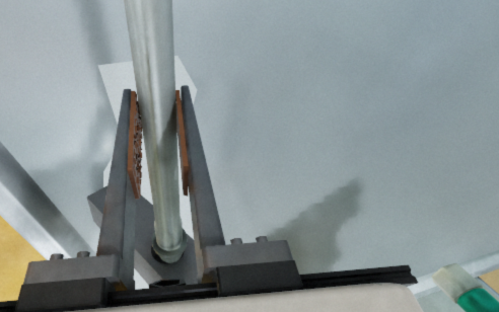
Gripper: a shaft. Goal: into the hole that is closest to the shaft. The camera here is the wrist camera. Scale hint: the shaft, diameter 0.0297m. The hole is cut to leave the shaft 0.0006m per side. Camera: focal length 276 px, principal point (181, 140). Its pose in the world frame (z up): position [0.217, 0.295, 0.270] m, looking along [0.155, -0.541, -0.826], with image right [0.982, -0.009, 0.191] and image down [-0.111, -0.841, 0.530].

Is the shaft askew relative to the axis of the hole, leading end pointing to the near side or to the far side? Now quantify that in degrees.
8 degrees to the far side
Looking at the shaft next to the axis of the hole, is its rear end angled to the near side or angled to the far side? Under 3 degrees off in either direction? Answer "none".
Near side
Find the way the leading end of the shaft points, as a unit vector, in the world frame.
[0.04, -0.99, -0.15]
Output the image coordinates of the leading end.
(170, 251)
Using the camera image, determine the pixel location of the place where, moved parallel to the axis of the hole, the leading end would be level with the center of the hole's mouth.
(170, 253)
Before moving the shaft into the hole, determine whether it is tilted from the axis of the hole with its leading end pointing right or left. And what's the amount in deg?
1 degree right
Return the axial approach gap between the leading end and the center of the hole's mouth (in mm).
1.8
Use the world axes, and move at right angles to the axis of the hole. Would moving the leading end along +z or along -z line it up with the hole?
-z
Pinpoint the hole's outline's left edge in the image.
(150, 250)
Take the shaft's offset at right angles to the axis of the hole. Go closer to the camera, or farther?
Farther.
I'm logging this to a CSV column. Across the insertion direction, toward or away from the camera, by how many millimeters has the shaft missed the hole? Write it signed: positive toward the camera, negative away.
5.0
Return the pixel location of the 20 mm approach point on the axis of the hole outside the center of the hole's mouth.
(166, 234)
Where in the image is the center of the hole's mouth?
(167, 248)
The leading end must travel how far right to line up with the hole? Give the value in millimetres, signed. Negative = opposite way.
-2.3
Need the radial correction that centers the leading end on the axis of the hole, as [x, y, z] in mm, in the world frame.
[-1.9, 0.0, -5.2]
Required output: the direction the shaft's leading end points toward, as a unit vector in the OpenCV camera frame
[0.02, 0.75, 0.66]
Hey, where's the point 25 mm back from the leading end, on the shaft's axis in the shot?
(169, 237)
